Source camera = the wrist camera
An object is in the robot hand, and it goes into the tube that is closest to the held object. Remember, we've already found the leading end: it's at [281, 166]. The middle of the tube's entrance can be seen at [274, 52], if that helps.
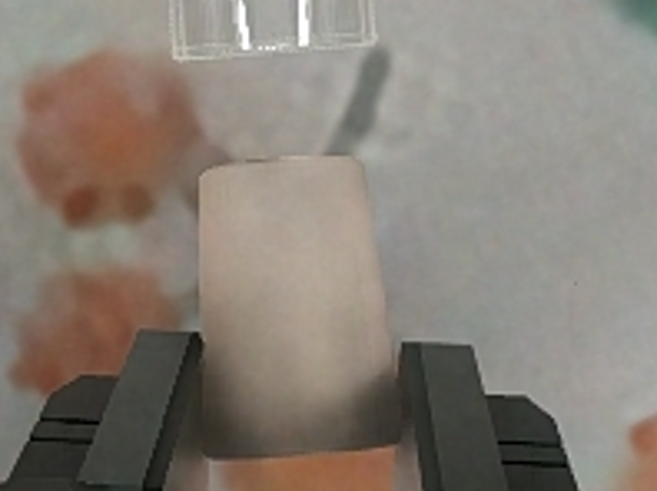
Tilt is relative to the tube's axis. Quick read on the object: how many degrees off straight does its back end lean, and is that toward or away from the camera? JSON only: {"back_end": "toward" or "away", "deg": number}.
{"back_end": "toward", "deg": 11}
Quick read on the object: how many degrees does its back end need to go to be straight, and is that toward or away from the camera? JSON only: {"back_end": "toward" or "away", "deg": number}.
{"back_end": "away", "deg": 11}
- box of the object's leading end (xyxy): [199, 154, 364, 178]
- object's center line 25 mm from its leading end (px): [302, 429]
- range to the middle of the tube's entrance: 15.4 cm
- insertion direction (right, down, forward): [-0.08, -1.00, -0.03]
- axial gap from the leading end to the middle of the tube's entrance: 11.1 mm
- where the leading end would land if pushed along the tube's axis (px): [272, 52]
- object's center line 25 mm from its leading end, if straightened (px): [302, 422]
